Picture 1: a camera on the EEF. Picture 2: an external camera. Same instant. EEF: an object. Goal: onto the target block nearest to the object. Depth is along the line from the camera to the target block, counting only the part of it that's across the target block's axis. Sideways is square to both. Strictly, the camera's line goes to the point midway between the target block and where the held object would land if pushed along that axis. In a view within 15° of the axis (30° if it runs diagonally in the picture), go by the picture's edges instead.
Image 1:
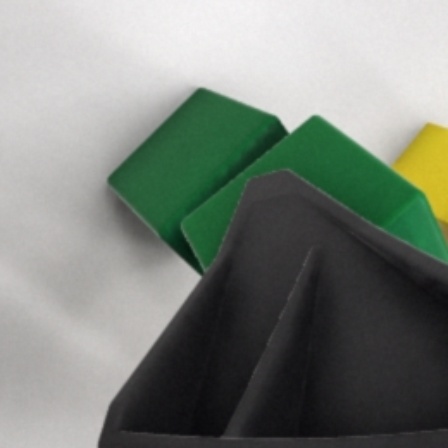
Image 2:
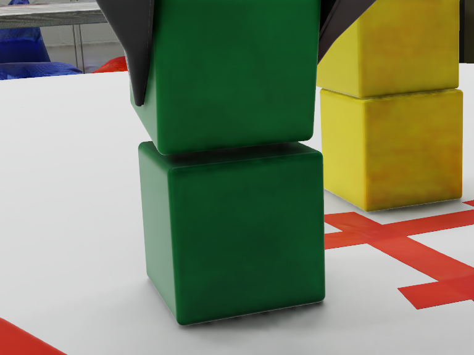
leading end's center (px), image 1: (286,218)
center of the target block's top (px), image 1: (263,224)
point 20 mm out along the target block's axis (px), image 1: (301,251)
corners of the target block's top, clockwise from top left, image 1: (278,115), (345,213), (249,318), (160,237)
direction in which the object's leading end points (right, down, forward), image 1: [-0.38, -0.39, 0.84]
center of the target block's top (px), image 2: (225,145)
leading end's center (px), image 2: (217,123)
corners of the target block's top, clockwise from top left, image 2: (137,140), (269,126), (323,150), (169,168)
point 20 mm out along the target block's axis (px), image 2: (221,84)
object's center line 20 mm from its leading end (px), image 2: (217,64)
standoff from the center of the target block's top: 6.5 mm
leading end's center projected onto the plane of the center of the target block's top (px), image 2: (218,142)
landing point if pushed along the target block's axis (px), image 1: (274,210)
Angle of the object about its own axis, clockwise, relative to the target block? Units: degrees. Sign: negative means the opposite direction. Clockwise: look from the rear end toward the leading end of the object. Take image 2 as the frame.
+1
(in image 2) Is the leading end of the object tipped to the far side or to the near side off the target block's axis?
far side
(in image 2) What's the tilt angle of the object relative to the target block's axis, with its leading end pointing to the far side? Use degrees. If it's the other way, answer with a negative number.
+10
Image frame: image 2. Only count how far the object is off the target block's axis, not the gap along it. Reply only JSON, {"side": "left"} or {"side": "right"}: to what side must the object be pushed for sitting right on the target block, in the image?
{"side": "right"}
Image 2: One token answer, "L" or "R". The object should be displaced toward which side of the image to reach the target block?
R
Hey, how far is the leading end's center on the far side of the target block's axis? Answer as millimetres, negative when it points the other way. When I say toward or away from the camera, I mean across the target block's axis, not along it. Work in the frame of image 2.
+5.1
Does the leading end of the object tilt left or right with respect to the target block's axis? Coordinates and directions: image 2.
left
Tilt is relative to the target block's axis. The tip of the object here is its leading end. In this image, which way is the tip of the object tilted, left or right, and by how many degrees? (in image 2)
Left, 3 degrees
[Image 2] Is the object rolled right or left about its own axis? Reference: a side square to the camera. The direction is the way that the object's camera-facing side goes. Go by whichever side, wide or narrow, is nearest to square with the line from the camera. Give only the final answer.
right
